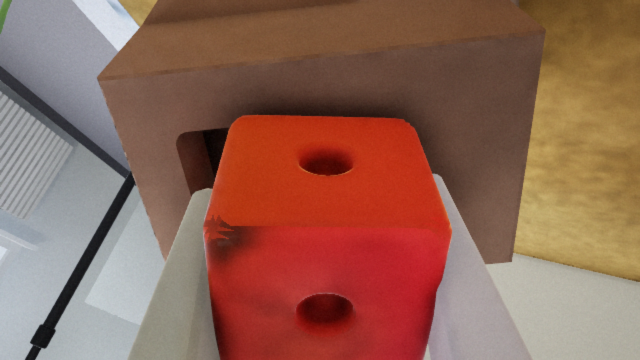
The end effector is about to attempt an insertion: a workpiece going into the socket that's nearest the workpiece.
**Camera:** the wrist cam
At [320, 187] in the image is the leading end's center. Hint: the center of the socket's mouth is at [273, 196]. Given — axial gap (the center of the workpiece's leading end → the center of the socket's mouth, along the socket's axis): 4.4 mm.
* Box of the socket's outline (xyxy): [172, 115, 358, 262]
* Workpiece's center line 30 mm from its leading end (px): [324, 298]
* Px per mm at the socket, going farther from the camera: 3.8
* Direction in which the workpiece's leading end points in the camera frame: [-0.02, -0.55, 0.84]
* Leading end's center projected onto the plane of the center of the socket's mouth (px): [319, 175]
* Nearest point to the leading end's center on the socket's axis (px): [271, 208]

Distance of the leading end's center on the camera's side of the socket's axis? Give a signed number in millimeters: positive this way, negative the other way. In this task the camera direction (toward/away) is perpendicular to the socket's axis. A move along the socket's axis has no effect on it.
5.7

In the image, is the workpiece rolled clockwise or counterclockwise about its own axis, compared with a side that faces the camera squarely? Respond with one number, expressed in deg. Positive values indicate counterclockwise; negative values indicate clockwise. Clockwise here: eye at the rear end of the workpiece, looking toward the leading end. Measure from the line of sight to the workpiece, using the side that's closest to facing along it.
-4

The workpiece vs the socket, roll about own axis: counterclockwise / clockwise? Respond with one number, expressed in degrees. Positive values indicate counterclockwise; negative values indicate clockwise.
-8

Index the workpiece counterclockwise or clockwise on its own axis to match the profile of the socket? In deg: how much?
Counterclockwise, 8°

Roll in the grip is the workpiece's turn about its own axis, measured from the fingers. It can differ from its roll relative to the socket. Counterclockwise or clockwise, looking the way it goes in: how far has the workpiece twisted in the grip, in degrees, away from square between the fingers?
clockwise, 6 degrees

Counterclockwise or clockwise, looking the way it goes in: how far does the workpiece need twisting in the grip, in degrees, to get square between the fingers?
counterclockwise, 6 degrees

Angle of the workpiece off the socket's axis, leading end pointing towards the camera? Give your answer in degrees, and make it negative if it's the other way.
-1

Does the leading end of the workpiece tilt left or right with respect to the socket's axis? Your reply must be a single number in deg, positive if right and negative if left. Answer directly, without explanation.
0
